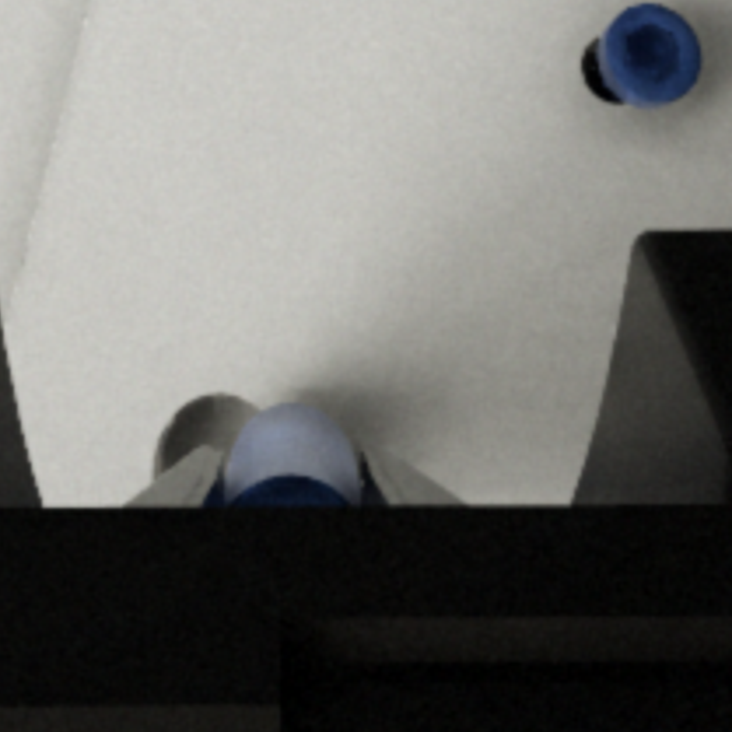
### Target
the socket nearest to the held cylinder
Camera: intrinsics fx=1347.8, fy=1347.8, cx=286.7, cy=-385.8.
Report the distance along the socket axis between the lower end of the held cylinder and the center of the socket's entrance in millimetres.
Hard to tell from nearly end-on: roughly 0 to 13 mm. A side view would settle it.
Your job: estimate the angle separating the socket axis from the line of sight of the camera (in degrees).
6
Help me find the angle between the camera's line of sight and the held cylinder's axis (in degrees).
9
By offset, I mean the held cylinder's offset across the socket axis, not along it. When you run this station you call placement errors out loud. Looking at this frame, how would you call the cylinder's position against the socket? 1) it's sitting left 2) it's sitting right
2
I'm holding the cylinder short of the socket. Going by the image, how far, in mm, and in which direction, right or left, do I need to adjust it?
9.3 mm, left
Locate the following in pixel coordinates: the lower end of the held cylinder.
[293, 475]
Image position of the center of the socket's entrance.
[218, 471]
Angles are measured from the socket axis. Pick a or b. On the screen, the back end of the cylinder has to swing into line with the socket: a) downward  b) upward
b
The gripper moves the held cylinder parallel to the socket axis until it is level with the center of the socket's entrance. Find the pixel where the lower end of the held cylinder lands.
[293, 472]
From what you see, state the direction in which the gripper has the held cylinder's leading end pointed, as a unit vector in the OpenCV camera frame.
[0.01, 0.40, 0.92]
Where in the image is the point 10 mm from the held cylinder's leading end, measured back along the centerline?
[293, 491]
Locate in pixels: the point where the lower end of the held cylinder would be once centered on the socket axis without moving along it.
[217, 473]
